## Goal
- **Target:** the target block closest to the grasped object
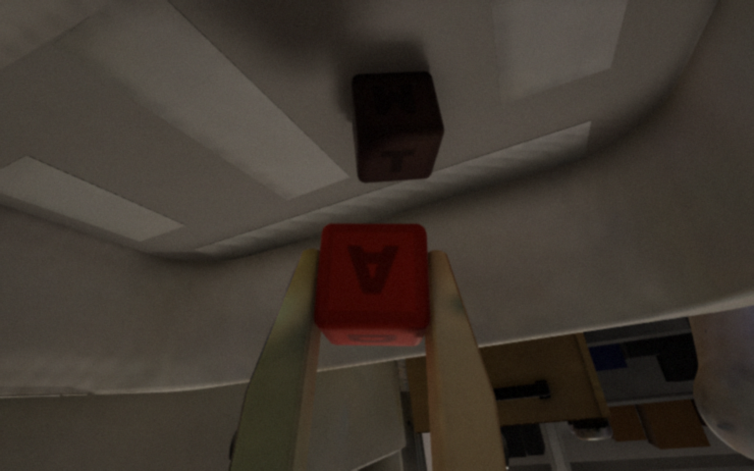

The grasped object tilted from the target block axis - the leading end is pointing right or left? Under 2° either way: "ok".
right

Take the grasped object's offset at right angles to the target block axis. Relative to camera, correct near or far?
Far

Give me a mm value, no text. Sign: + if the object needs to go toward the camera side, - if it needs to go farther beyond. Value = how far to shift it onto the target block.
-5.3

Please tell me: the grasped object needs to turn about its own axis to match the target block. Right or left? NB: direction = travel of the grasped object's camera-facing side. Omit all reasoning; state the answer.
right

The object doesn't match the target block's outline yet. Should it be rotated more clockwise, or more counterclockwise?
It should be rotated more clockwise.

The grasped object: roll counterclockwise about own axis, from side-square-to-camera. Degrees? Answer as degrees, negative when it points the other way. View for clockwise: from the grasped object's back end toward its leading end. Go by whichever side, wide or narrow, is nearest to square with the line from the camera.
2

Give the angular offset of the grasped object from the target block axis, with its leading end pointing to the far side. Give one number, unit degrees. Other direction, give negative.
2

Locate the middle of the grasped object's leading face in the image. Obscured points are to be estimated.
(375, 242)

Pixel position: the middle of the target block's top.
(398, 161)

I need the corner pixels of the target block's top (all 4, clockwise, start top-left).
(360, 138), (444, 133), (429, 180), (360, 185)

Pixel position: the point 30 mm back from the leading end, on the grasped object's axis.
(373, 325)

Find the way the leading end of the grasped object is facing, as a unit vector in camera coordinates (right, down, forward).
[0.02, -0.90, 0.44]

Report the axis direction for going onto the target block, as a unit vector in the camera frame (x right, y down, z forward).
[-0.11, -0.90, 0.41]

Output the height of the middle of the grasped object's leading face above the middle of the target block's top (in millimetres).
37.2 mm

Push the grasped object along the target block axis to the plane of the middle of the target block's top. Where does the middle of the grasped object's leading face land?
(365, 158)
